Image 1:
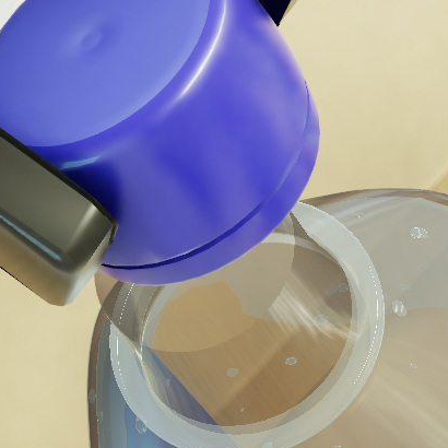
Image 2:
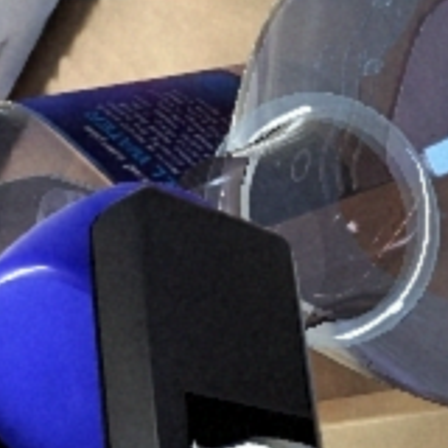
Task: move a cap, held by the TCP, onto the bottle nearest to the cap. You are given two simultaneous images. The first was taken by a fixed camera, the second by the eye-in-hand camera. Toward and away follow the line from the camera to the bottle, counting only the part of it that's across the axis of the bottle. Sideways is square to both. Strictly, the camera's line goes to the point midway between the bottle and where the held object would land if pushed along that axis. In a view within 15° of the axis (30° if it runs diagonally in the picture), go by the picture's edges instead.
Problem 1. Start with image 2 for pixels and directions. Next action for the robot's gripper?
Swing the cap's rear end 12.0 degrees up in the image, pivoting on its leading end. Move the cap 2 mm up in the image and 6 mm closer to the camera. Then push it straight on.
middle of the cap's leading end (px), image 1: [193, 172]
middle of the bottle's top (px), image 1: [191, 253]
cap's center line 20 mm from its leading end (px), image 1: [100, 52]
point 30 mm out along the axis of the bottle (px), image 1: [85, 111]
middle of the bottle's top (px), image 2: [236, 252]
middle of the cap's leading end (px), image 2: [169, 296]
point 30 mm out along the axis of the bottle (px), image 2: [71, 316]
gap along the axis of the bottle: 7 mm
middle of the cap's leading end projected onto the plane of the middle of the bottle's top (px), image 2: [204, 282]
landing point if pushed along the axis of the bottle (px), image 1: [214, 204]
